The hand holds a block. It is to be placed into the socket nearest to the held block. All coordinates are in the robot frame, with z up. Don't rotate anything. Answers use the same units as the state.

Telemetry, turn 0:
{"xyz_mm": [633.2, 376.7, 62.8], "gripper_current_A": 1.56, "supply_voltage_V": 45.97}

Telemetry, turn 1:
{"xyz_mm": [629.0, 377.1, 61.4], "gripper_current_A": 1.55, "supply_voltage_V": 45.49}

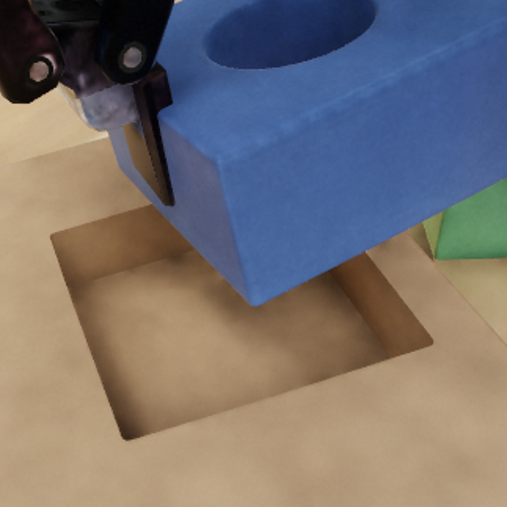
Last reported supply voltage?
45.49 V
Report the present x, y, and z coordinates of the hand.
[629.0, 377.1, 61.4]
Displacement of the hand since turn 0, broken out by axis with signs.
[-4.2, 0.4, -1.4]
